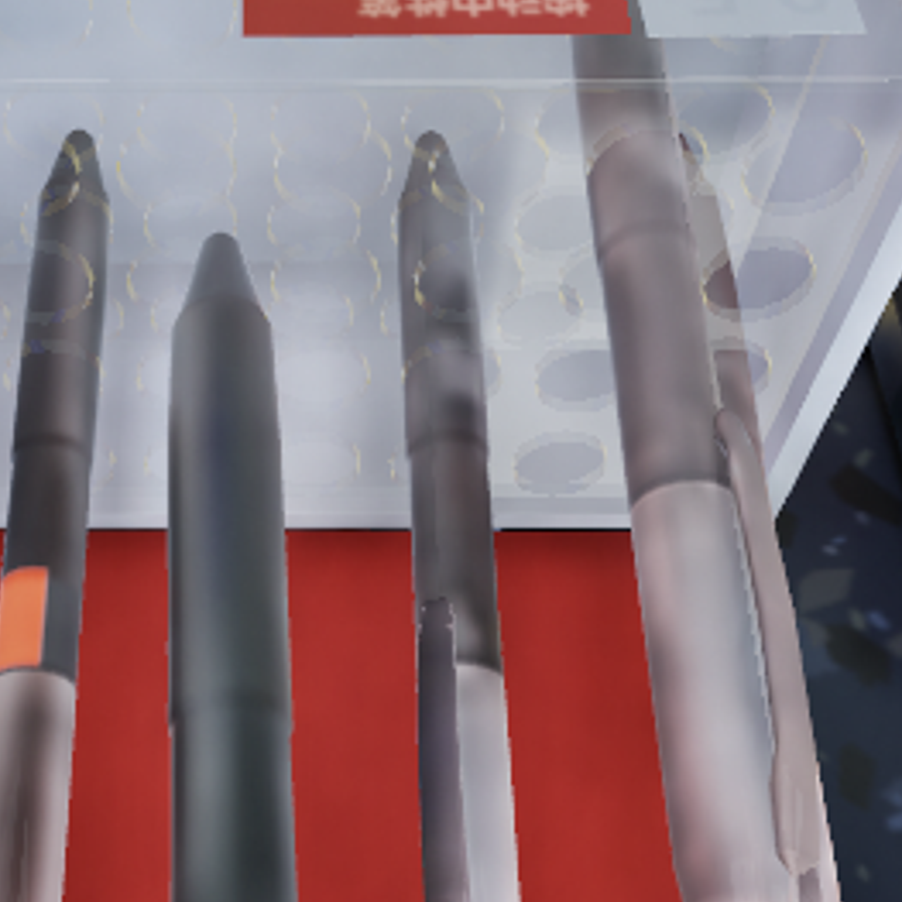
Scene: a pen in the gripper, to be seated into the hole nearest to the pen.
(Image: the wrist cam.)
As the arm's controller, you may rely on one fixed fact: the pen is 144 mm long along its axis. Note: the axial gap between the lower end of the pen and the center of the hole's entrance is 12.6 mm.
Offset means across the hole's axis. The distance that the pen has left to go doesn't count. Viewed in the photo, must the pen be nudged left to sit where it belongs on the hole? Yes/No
Yes

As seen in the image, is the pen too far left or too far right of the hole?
Too far right

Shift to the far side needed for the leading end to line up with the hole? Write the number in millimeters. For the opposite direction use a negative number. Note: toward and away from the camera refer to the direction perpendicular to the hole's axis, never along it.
2.6

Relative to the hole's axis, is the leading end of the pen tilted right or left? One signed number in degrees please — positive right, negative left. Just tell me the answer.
-1

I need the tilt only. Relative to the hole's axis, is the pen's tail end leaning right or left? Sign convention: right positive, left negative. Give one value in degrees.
1

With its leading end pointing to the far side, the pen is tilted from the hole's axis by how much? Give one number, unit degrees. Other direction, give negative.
0

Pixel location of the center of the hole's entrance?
x=176, y=175

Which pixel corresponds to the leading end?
x=220, y=239

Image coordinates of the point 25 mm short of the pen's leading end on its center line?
x=223, y=424

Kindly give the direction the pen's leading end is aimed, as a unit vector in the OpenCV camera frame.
[-0.02, -0.84, 0.54]

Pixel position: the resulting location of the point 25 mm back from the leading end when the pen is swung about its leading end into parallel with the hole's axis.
x=218, y=425

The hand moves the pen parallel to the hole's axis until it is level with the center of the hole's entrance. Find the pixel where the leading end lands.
x=220, y=157
